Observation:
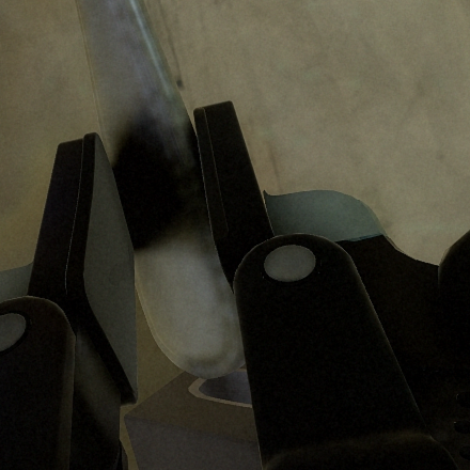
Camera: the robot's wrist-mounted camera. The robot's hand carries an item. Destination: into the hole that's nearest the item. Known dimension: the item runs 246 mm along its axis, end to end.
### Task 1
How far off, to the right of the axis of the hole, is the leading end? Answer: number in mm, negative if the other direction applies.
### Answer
-7
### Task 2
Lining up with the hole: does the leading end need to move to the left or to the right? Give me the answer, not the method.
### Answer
right
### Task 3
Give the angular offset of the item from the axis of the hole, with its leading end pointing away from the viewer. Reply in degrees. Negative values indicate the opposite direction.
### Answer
-1
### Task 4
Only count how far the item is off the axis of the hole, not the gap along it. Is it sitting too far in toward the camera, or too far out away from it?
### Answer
Too far in toward the camera
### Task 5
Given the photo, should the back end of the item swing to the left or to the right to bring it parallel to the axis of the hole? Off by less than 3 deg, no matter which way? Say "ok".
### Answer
ok
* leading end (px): [213, 373]
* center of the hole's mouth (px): [263, 388]
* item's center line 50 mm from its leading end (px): [128, 82]
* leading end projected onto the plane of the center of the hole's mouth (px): [222, 406]
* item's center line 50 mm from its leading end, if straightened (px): [127, 82]
